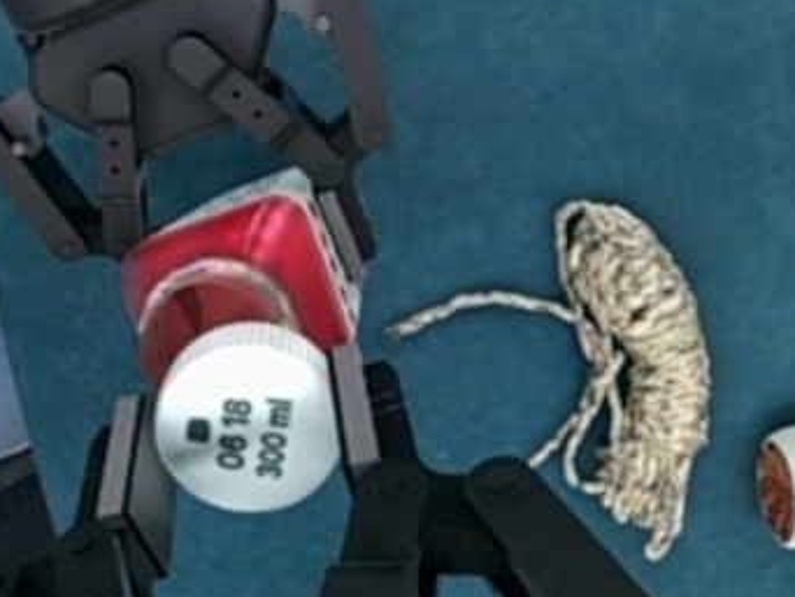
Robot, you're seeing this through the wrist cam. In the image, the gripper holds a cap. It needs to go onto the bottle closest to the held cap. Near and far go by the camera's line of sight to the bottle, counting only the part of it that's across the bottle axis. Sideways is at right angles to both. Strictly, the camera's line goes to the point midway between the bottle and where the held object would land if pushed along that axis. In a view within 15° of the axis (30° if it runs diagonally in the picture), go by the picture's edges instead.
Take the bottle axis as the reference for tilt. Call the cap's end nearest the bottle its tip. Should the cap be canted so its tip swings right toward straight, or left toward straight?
Right
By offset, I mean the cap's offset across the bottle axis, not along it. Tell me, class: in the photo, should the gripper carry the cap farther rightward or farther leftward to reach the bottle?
It should carry it farther leftward.
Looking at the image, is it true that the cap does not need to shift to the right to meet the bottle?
Yes
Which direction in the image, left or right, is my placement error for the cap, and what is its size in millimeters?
Right, 15.4 mm
